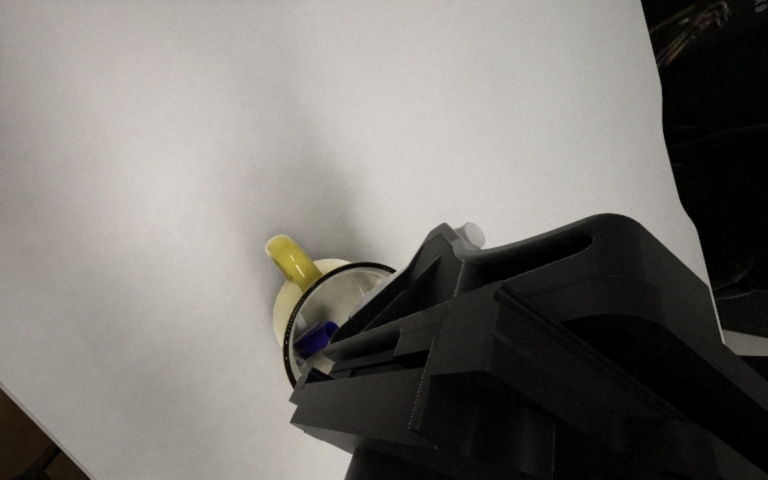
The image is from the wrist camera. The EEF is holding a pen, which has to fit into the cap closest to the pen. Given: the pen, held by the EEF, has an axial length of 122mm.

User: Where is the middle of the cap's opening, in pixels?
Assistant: (332, 331)

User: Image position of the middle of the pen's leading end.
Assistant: (349, 319)

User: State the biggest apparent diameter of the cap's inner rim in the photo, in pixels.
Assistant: 18

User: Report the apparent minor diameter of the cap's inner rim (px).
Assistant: 13

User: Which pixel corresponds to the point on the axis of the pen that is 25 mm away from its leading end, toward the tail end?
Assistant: (366, 307)

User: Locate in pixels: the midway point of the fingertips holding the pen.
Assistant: (451, 236)

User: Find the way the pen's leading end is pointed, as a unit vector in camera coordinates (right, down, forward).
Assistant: [-0.53, 0.48, 0.70]

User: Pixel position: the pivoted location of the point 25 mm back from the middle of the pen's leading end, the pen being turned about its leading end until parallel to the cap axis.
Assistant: (372, 303)

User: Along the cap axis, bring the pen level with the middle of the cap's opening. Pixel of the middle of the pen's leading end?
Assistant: (330, 332)

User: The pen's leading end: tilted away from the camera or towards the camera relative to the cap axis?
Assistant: away

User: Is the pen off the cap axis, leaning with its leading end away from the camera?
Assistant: yes

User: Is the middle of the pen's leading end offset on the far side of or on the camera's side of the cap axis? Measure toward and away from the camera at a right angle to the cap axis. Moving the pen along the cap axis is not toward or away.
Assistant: camera's side

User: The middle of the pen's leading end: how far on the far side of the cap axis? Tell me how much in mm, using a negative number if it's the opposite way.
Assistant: -2.7

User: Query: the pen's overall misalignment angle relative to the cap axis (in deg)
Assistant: 15
